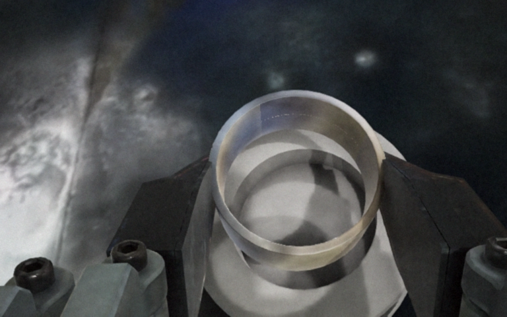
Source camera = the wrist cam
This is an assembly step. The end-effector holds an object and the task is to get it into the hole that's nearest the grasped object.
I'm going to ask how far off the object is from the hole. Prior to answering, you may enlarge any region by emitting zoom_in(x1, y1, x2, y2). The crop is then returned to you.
zoom_in(100, 17, 400, 317)
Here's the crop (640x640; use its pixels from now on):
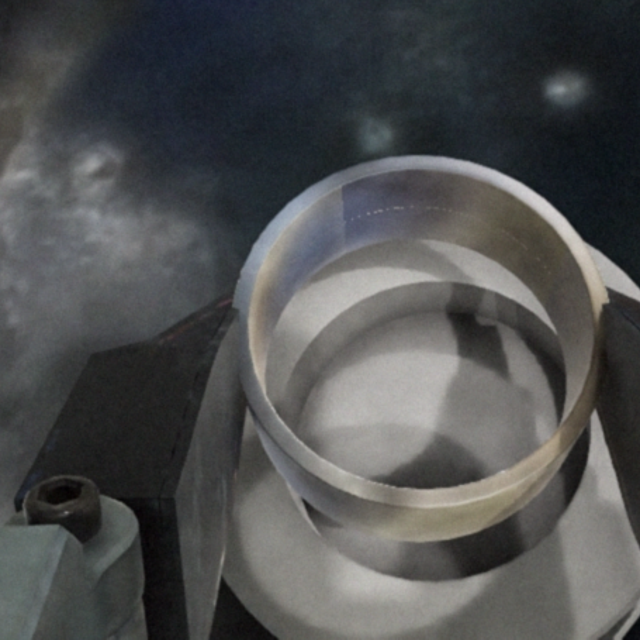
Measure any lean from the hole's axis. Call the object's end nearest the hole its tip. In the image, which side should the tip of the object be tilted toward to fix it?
Right
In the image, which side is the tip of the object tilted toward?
Left
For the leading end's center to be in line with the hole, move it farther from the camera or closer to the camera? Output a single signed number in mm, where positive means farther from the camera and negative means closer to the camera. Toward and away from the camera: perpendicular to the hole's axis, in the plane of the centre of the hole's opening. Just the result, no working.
-0.5
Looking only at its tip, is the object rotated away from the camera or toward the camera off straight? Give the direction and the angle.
Away from the camera, 4°
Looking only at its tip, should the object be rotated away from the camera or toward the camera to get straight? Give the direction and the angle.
Toward the camera, 4°
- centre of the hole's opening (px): [430, 422]
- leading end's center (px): [414, 374]
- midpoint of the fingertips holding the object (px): [413, 305]
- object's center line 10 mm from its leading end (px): [417, 347]
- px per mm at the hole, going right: 6.8
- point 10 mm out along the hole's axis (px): [422, 399]
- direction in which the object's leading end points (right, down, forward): [0.04, 0.39, 0.92]
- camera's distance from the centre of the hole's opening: 15.9 cm
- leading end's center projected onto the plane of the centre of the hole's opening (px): [429, 419]
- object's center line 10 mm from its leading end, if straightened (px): [404, 345]
